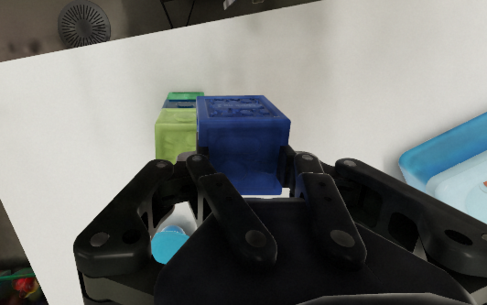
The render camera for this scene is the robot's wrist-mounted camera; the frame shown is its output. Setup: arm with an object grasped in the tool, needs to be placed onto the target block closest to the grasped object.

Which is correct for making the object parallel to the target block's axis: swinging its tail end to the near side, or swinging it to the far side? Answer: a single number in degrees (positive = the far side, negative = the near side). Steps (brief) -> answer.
If it were straight, the object would be seen about 22° from end-on
It's seen about 25° from end-on
Its tail end leans 25 - 22 = 3° to the far side, so its leading end points to the near side
=> -3

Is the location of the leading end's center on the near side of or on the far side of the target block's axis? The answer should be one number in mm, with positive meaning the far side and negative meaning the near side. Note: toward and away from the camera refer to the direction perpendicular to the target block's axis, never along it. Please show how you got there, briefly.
Leading end at (228, 125), target block at (184, 152)
Gap along the axis ≈ 10.7 mm
Pushed straight on, it lands at (226, 121)
Its miss has a component of 23.8 px to the near side
Scale that way ≈ 1.04 px/mm
Offset = 23.8 / 1.04 = 22.9 mm
=> -22.9

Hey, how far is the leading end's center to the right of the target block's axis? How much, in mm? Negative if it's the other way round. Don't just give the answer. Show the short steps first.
Leading end at (228, 125), target block at (184, 152)
Gap along the axis ≈ 10.7 mm
Pushed straight on, it lands at (226, 121)
Its miss has a component of 46.6 px right
Scale that way ≈ 1.12 px/mm
Offset = 46.6 / 1.12 = 41.6 mm
=> 41.6
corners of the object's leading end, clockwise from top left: (196, 95), (264, 94), (258, 153), (196, 154)
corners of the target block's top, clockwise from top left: (153, 124), (215, 124), (213, 178), (155, 177)
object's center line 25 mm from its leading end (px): (234, 139)
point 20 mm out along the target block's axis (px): (183, 162)
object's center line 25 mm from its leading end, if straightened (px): (234, 137)
